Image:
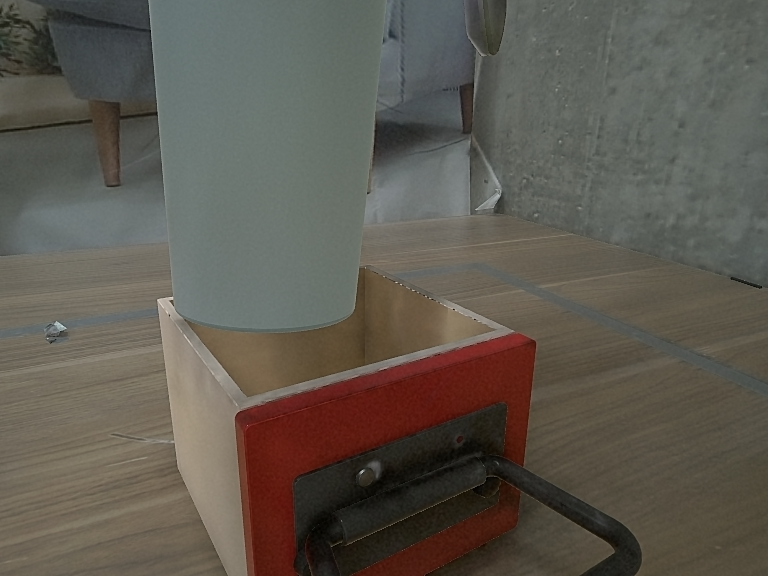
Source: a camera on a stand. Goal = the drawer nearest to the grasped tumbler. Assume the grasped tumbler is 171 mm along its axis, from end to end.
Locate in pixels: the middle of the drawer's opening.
(322, 314)
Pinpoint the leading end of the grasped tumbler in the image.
(267, 307)
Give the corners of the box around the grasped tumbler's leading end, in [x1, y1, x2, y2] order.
[175, 286, 354, 334]
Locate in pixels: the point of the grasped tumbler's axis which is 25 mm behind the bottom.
(268, 247)
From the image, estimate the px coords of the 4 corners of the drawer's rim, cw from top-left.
(167, 299), (365, 267), (498, 331), (246, 399)
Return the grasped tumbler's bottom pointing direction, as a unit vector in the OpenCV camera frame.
[-0.06, 0.97, 0.23]
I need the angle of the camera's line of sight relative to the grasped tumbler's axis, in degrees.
74
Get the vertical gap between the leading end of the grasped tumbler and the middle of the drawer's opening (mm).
5.3
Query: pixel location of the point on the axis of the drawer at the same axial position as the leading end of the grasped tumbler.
(322, 303)
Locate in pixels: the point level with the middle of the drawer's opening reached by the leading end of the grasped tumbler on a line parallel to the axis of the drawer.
(267, 319)
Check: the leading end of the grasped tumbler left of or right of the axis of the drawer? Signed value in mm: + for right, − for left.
-22.9
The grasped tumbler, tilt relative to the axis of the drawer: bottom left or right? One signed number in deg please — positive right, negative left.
-3
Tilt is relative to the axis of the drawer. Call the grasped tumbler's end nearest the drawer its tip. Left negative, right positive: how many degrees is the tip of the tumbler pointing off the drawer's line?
-3°
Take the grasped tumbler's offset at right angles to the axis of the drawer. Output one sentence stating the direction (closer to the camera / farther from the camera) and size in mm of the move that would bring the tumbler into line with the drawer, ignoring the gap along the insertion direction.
Move it 2.2 mm farther from the camera.
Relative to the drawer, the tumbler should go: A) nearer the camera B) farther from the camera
B
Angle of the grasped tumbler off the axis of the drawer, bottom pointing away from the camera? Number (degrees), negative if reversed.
-5
